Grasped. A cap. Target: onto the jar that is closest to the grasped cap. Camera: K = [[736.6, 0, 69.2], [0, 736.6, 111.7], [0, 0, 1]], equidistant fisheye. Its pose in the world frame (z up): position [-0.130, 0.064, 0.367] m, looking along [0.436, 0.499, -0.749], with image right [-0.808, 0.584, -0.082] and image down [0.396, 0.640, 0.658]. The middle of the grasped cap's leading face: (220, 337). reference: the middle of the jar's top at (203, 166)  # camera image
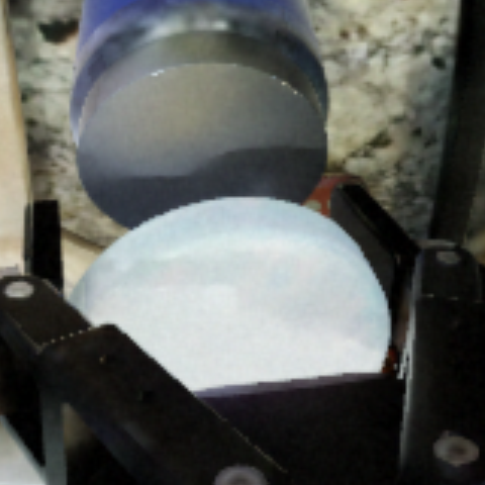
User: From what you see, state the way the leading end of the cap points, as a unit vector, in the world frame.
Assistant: [0.27, 0.19, -0.95]

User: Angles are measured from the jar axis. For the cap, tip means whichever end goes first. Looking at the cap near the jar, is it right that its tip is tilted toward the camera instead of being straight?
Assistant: No

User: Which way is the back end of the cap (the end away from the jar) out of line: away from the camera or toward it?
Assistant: Toward it

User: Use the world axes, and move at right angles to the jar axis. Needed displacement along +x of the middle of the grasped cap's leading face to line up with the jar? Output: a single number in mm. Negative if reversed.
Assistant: -3

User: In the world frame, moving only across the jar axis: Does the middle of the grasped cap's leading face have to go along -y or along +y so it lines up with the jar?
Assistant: -y

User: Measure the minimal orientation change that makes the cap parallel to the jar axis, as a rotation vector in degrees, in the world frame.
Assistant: [-11, 15, 0]

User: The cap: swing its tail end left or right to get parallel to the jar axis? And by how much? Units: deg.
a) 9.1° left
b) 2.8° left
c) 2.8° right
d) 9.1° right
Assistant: a

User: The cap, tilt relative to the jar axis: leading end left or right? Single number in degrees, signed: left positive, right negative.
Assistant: 9.1

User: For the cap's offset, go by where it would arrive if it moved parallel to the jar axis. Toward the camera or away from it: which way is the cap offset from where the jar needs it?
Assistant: Away

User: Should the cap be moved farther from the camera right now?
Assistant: No
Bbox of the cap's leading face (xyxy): [57, 196, 373, 443]
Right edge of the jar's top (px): (330, 155)
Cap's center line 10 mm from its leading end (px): (229, 370)
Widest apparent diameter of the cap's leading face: 324 px
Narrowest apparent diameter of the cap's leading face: 236 px
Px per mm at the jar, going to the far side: 3.1
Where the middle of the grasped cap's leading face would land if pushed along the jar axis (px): (211, 192)
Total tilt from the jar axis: 19.0°
